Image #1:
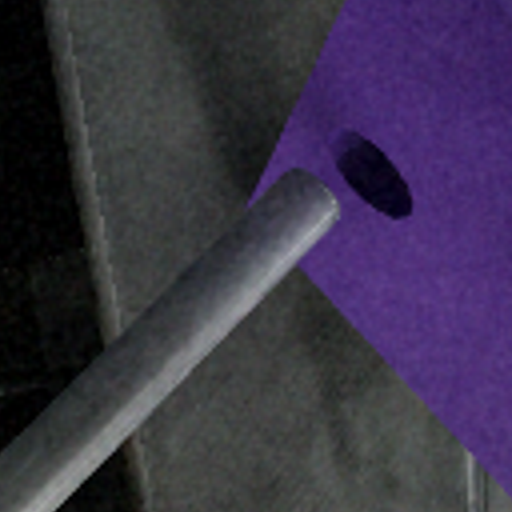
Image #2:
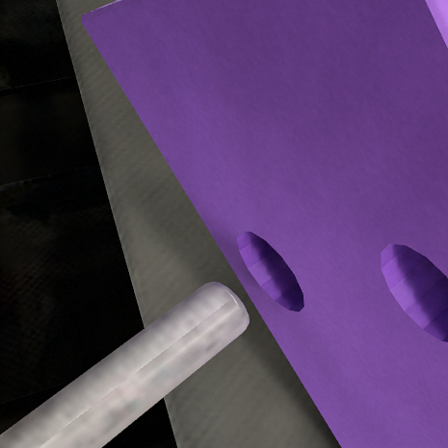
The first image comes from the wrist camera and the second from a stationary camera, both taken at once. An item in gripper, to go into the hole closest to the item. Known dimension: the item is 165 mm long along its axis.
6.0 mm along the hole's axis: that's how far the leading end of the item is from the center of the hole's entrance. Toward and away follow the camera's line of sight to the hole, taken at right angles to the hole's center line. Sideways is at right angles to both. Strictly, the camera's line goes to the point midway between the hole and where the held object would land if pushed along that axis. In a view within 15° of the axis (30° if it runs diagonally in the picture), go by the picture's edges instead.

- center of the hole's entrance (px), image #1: (369, 174)
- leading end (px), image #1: (317, 189)
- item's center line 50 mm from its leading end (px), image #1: (36, 472)
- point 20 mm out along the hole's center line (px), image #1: (255, 271)
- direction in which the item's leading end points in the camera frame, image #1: [0.70, -0.66, 0.26]
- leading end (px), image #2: (231, 302)
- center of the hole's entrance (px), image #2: (270, 271)
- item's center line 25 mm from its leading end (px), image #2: (71, 424)
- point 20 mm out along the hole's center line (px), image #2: (148, 360)
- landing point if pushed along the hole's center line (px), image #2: (265, 277)
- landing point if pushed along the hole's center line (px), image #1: (350, 161)
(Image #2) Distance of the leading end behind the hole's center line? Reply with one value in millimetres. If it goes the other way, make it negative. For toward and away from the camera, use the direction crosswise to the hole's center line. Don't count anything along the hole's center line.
3.2
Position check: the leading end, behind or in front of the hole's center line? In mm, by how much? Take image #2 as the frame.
behind, 3.2 mm
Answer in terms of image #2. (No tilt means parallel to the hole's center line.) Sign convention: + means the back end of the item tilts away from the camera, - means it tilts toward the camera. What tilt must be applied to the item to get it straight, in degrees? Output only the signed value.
+4.5
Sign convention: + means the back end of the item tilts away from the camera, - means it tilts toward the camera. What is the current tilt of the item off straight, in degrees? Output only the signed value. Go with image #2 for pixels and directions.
-4.5
